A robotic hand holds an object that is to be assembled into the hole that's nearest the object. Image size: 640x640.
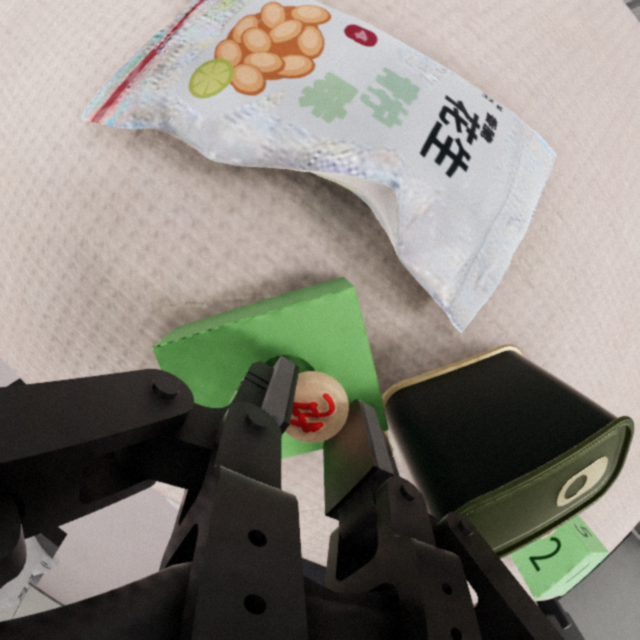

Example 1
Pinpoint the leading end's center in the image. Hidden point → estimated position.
(311, 400)

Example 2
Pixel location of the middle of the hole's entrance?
(287, 384)

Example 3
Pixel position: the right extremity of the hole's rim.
(318, 384)

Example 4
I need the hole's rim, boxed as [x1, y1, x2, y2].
[255, 355, 318, 411]

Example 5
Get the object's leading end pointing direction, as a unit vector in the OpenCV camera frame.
[-0.03, -0.20, 0.98]

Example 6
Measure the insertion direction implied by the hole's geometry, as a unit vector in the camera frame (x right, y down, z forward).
[-0.07, -0.25, 0.96]

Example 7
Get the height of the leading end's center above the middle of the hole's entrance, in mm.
18.0 mm

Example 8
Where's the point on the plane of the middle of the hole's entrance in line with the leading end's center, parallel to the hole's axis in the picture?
(309, 379)

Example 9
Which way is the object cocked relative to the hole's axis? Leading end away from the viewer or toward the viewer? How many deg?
away, 3°

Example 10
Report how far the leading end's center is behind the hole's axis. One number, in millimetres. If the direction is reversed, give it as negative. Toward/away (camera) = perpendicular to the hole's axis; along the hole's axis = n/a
-2.2

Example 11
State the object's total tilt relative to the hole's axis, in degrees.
4°

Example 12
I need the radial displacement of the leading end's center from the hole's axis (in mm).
9.4 mm
